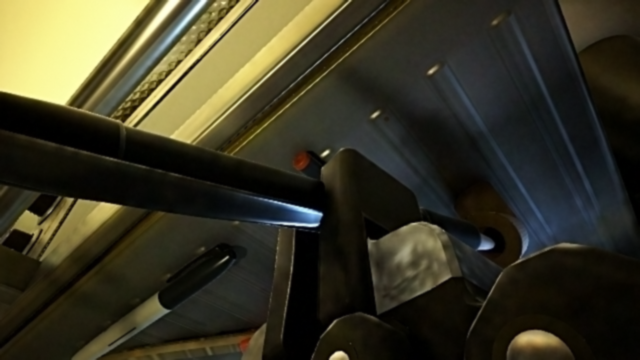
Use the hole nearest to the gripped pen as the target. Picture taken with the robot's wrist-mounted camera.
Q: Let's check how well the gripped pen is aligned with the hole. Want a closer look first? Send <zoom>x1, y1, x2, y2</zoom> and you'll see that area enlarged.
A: <zoom>450, 200, 550, 300</zoom>
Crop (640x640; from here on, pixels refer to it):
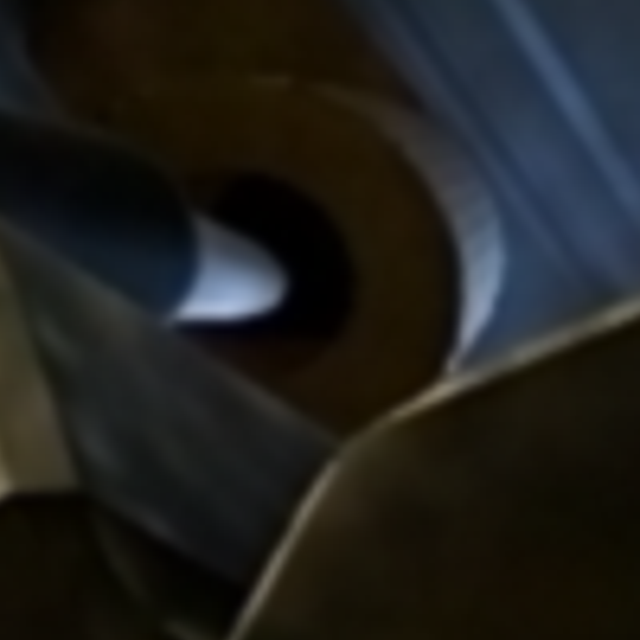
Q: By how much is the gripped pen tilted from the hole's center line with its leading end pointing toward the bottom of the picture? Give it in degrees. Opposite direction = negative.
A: +8
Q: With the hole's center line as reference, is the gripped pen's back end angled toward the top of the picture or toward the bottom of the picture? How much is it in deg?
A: Up, 8 degrees
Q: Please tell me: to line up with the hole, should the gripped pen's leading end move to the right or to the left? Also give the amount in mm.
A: Left, 2 mm
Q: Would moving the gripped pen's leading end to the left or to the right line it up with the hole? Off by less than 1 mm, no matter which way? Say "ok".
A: Left
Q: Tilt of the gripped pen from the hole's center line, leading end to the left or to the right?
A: Right
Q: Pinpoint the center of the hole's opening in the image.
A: (236, 275)
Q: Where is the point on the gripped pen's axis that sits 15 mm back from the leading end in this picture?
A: (137, 255)
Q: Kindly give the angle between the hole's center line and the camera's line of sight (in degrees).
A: 8 degrees
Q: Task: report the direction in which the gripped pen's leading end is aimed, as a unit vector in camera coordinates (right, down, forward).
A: [0.71, 0.20, 0.67]
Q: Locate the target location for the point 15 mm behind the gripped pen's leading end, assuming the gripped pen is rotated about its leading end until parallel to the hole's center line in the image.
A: (218, 300)
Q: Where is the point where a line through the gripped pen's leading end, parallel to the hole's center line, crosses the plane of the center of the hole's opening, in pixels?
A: (270, 277)
